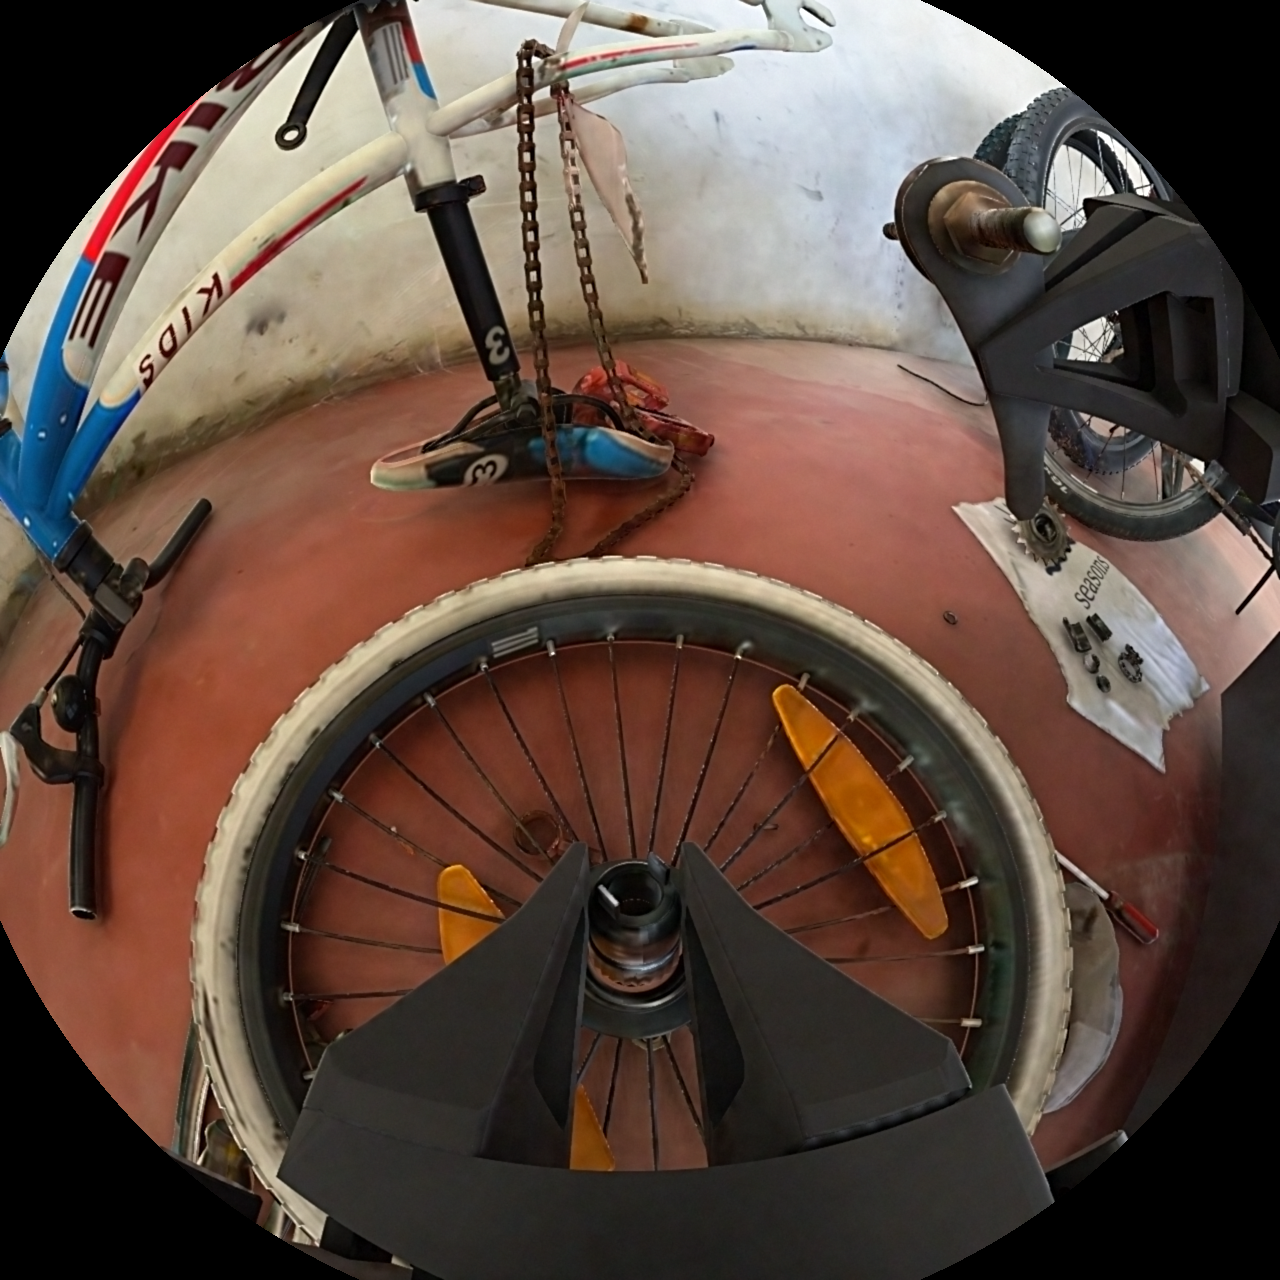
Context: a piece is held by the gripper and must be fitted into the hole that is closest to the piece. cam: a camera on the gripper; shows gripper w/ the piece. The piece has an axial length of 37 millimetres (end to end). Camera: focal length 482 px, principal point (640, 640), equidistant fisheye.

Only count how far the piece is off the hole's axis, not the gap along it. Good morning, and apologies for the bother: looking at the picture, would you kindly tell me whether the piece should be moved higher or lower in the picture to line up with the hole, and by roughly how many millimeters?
Higher, by 1.9 mm
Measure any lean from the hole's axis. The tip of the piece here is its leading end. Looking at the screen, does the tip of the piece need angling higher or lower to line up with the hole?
Higher
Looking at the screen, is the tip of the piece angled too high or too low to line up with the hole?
Too low
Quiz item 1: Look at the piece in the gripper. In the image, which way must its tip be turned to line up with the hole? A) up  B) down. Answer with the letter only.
A
